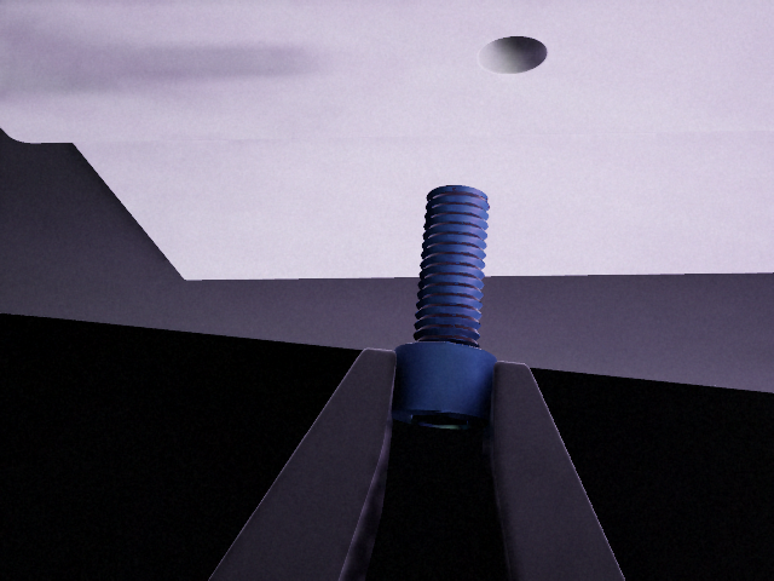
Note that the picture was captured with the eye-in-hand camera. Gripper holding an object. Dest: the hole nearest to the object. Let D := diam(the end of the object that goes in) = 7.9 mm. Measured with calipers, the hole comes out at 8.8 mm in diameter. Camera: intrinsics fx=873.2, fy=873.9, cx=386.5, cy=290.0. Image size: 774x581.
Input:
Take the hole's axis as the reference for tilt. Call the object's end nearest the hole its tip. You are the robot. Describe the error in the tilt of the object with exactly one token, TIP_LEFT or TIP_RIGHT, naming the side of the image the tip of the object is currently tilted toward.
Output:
TIP_RIGHT
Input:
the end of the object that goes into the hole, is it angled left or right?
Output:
right
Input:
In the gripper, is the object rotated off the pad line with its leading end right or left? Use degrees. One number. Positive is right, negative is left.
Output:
-1
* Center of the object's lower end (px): (458, 198)
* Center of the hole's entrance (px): (512, 56)
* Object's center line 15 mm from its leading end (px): (448, 313)
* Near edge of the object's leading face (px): (456, 184)
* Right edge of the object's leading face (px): (490, 199)
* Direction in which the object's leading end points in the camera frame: [0.10, -0.95, 0.29]
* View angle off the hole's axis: 58 degrees
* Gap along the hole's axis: 19.8 mm
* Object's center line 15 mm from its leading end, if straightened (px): (461, 314)
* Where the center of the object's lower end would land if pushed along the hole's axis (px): (454, 58)
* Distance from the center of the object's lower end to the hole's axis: 7.6 mm
